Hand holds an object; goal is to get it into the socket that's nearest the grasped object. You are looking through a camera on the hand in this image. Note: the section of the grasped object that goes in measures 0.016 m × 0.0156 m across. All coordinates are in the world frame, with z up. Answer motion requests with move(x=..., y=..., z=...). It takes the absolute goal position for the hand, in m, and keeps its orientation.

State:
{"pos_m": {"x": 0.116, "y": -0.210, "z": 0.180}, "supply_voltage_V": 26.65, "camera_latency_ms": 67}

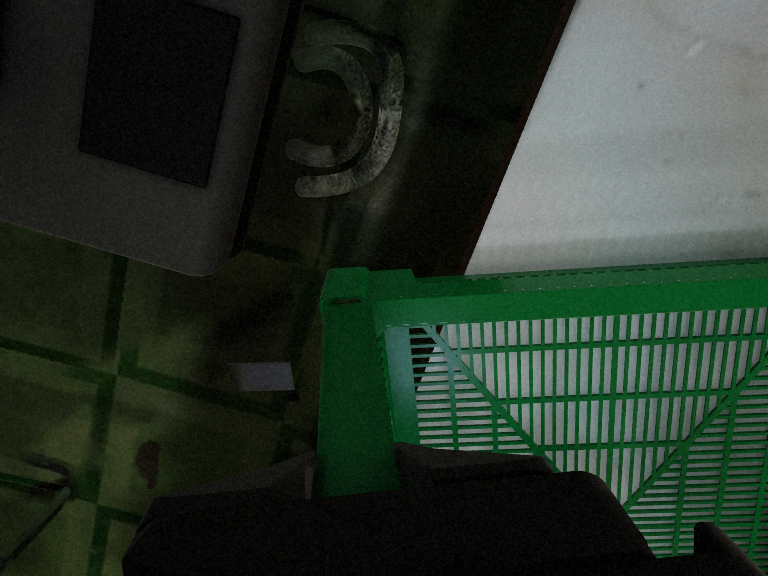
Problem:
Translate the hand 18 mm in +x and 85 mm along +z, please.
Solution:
move(x=0.134, y=-0.210, z=0.265)
